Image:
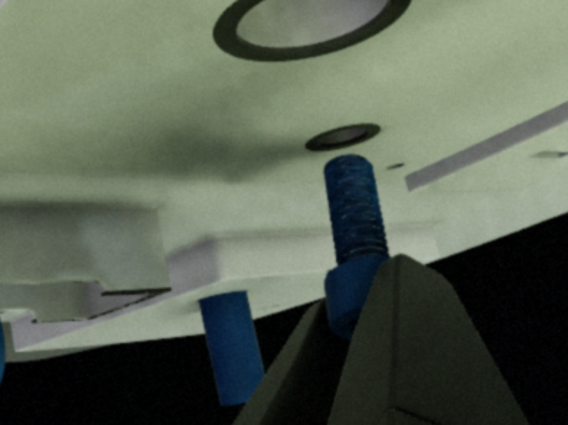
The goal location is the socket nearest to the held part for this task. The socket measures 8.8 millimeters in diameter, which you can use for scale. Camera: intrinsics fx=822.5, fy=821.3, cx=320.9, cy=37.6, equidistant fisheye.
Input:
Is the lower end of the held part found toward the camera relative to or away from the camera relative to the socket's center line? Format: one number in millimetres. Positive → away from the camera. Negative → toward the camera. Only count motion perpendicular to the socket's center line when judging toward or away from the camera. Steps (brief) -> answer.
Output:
Leading end at (348, 168), socket at (343, 138)
Gap along the axis ≈ 5.2 mm
Pushed straight in, it lands at (340, 139)
Its miss has a component of 0.5 px away from the camera
Scale that way ≈ 1.63 px/mm
Offset = 0.5 / 1.63 = 0.3 mm
So: +0.3
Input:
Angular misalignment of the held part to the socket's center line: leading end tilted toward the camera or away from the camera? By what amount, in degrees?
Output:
Away, 22°
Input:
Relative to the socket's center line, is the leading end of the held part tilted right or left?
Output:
Right
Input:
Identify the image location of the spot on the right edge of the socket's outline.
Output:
(369, 131)
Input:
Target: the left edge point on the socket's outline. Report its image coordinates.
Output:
(316, 144)
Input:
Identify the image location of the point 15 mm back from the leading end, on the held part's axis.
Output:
(360, 246)
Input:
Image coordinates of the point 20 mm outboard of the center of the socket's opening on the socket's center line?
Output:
(372, 254)
